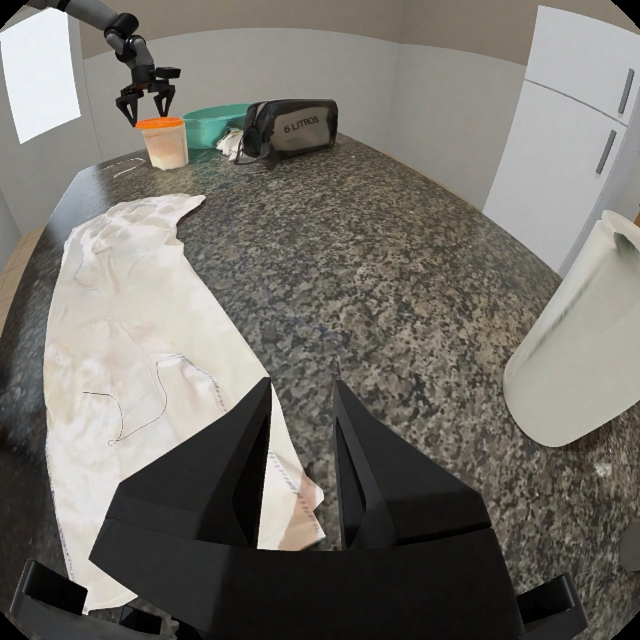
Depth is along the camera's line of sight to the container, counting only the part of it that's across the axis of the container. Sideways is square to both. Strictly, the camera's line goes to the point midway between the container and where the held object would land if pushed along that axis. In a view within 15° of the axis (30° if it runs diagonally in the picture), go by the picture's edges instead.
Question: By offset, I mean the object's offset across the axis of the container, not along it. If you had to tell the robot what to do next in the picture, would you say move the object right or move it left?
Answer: I'd say move it right.
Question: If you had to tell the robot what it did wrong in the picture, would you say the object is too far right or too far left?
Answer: I'd say it's too far left.
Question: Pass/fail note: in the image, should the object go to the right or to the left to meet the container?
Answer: To the right
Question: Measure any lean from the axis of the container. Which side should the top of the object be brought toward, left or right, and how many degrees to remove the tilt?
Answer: Left, 8°
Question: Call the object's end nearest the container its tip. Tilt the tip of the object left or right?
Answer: Right
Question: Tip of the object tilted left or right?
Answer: Left
